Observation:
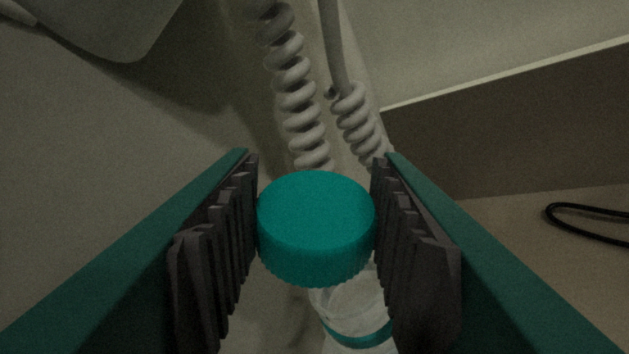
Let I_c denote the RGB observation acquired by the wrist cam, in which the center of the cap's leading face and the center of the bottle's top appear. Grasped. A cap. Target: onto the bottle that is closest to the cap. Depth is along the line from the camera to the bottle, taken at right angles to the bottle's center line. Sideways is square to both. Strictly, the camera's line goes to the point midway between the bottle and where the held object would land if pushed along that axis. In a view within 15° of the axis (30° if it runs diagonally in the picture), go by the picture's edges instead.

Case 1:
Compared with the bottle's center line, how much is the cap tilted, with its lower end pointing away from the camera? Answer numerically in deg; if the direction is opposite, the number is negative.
+15
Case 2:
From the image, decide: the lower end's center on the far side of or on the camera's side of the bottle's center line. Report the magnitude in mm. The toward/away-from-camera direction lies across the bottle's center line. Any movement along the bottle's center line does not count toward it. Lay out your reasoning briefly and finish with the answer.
Lower end at [314, 236], bottle at [346, 275]
Gap along the axis ≈ 21.9 mm
Pushed straight on, it lands at [344, 284]
Its miss has a component of 6.5 px towards the camera
Scale that way ≈ 2.49 px/mm
Offset = 6.5 / 2.49 = 2.6 mm
=> 2.6 mm to the camera's side
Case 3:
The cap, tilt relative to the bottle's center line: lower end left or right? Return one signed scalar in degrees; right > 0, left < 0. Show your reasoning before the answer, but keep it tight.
Lower end at [314, 236]
10 mm back along its center line: [315, 209]
If it were straight, that would be at [298, 209]
The difference has a component of 15.0 px right
At about 3.9 px/mm, that's 15.0 / 3.9 = 3.8 mm
Its top leans asin(3.8 / 10) = 22° that way, so its lower end points left
=> -22
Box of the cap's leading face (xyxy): [255, 198, 372, 288]
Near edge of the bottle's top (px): [367, 308]
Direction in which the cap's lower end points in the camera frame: [-0.03, 0.81, 0.59]
